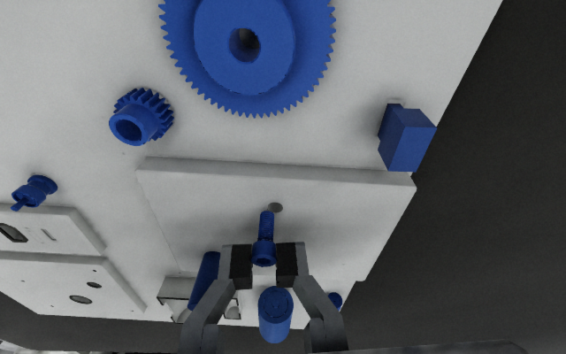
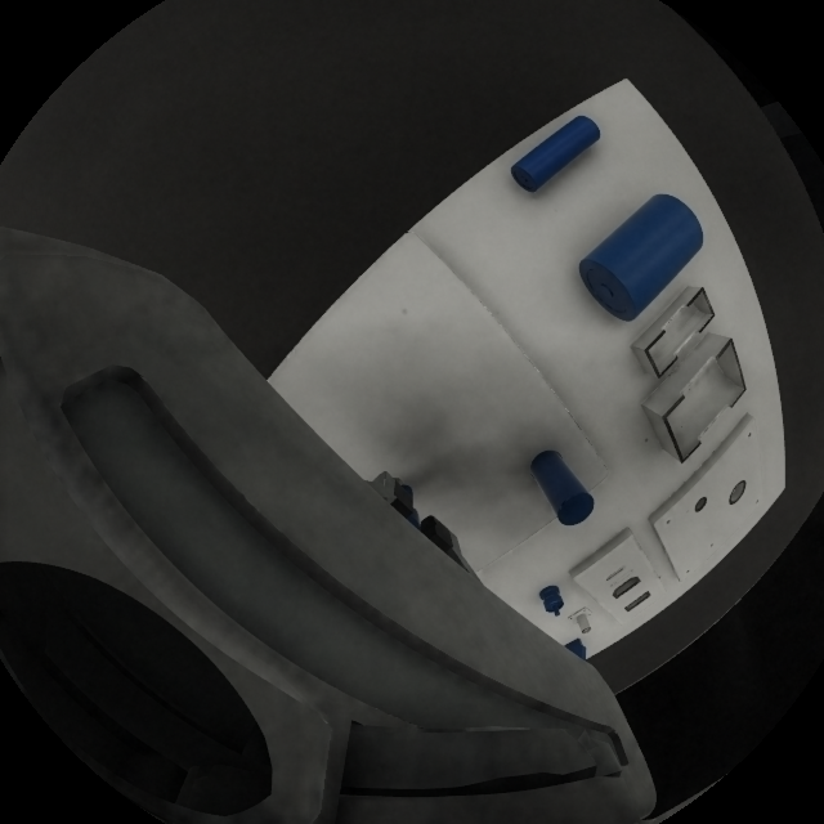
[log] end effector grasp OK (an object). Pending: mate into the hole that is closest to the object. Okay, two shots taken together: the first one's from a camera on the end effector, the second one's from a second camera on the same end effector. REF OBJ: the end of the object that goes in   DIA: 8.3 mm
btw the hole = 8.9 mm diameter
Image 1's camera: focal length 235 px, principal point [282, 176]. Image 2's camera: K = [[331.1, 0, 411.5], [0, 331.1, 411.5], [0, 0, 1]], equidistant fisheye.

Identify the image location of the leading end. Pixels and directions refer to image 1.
[267, 214]

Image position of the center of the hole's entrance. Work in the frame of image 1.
[275, 207]

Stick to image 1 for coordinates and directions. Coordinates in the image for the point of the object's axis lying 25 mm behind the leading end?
[264, 254]

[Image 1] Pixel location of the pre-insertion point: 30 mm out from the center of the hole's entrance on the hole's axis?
[271, 253]

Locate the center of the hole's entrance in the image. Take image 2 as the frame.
[394, 485]

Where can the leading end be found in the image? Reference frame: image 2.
[403, 492]

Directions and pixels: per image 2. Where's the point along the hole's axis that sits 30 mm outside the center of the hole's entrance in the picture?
[389, 526]

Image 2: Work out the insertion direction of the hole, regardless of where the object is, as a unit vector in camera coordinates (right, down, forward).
[0.02, -0.34, 0.94]

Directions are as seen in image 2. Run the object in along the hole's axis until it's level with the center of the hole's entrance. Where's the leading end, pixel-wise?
[404, 488]

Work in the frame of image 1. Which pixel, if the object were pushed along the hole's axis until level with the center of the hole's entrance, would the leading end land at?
[267, 210]

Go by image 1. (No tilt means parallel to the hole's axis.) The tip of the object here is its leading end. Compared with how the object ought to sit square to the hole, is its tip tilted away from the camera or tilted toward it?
Toward it

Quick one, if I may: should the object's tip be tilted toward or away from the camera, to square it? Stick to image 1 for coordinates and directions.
Away

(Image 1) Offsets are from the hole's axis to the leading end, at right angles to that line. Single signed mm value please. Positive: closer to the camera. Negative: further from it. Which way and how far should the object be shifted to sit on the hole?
3

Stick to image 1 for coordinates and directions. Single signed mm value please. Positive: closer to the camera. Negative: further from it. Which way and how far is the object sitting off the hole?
-3

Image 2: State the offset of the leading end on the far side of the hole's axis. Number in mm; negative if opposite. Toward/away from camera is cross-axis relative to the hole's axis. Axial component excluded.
1

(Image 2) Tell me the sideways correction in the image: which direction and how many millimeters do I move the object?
Left, 5 mm

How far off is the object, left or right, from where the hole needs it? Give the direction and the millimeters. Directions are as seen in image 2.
5 mm right
